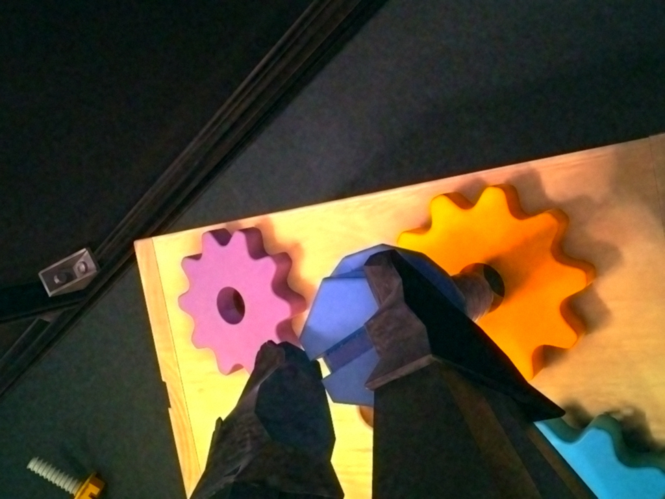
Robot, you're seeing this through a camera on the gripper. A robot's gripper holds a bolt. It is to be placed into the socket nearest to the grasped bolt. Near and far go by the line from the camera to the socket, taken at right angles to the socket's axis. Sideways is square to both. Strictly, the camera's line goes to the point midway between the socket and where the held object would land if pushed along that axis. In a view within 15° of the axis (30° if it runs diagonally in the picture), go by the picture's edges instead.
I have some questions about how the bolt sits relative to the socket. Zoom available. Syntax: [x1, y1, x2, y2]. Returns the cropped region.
[420, 240, 520, 340]
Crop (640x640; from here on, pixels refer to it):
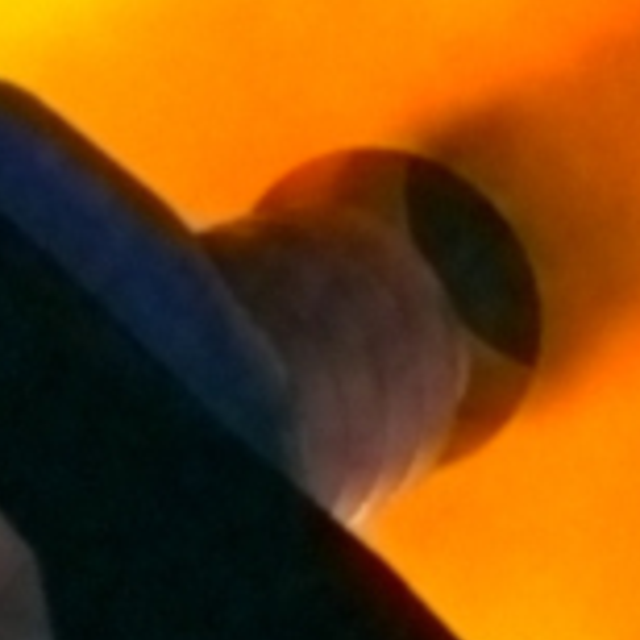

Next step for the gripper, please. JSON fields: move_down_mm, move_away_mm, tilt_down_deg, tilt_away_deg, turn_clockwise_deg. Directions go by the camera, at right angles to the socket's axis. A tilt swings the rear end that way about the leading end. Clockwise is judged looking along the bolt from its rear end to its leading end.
{"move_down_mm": -0.1, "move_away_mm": -0.2, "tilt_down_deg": 2, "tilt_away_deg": 4, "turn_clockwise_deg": 0}
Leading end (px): [342, 333]
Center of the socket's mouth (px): [380, 310]
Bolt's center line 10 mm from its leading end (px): [249, 371]
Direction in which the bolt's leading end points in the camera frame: [0.54, -0.09, 0.84]
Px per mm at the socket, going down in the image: 24.6
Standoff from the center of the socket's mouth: 0.0036 m
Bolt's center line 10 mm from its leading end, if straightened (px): [239, 387]
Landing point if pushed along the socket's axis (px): [376, 314]
